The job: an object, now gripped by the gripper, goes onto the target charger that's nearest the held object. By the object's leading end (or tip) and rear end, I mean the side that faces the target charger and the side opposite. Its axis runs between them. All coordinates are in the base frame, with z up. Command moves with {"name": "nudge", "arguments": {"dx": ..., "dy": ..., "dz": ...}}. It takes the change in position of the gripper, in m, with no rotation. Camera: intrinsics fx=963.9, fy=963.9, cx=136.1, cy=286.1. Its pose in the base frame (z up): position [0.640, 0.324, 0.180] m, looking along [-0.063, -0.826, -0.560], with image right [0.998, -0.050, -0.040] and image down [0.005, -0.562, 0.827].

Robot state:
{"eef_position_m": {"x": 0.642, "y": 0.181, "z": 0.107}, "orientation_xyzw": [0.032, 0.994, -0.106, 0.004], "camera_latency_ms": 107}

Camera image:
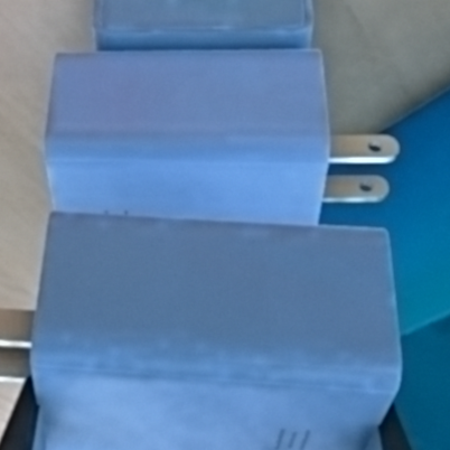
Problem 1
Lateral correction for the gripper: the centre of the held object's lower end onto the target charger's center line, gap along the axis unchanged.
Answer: {"name": "nudge", "arguments": {"dx": -0.004, "dy": -0.014, "dz": 0.000}}
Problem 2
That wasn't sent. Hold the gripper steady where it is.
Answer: {"name": "nudge", "arguments": {"dx": 0.000, "dy": 0.000, "dz": 0.000}}
